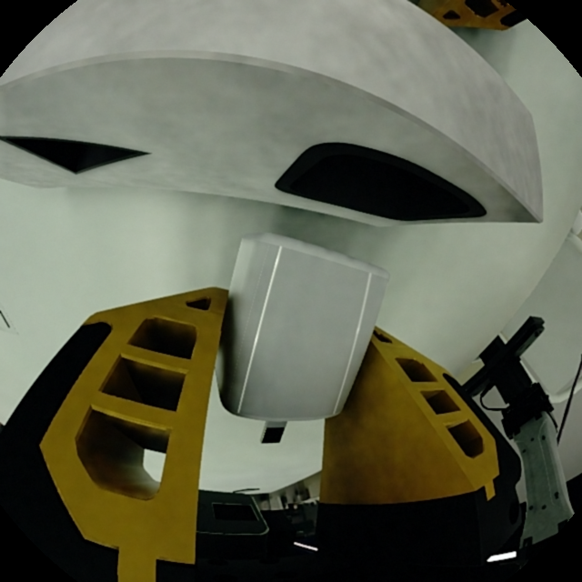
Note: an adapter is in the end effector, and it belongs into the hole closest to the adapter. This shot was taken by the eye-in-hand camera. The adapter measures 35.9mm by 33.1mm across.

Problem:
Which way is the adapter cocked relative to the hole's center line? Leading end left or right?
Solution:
right

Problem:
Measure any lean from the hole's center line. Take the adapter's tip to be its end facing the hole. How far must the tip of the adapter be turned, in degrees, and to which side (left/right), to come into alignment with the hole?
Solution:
6.9 degrees, left

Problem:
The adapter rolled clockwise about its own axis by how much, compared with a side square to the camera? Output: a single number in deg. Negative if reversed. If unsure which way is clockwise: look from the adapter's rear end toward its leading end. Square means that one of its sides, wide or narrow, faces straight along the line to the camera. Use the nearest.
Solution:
+25.3

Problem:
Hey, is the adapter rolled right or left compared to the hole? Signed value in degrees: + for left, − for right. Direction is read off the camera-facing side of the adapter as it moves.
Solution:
-4.9

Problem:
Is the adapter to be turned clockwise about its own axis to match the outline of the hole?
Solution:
no

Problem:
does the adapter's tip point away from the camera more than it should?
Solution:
yes

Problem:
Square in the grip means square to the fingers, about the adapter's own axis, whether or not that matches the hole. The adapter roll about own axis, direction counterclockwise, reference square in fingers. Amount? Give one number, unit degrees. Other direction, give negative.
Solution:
-5.8

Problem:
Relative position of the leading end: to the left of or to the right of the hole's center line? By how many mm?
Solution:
14.5 mm left

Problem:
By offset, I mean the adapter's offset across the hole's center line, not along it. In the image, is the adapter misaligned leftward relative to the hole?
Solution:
Yes

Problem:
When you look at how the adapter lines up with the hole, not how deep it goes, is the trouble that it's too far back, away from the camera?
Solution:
Yes

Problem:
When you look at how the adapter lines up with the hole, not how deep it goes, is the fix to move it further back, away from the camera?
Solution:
No

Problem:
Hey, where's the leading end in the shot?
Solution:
(314, 248)

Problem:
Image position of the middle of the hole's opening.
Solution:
(377, 195)

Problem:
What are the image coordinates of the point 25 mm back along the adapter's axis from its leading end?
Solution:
(290, 335)

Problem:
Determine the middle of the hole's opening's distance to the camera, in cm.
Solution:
6.5 cm

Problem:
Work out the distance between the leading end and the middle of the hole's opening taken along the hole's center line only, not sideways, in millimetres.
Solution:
15.9

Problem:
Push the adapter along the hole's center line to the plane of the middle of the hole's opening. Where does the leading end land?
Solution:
(322, 191)

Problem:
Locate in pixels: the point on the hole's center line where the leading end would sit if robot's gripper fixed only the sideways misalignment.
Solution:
(370, 256)

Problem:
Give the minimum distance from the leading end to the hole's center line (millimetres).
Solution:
15.1

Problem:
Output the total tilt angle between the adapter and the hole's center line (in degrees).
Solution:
7.1
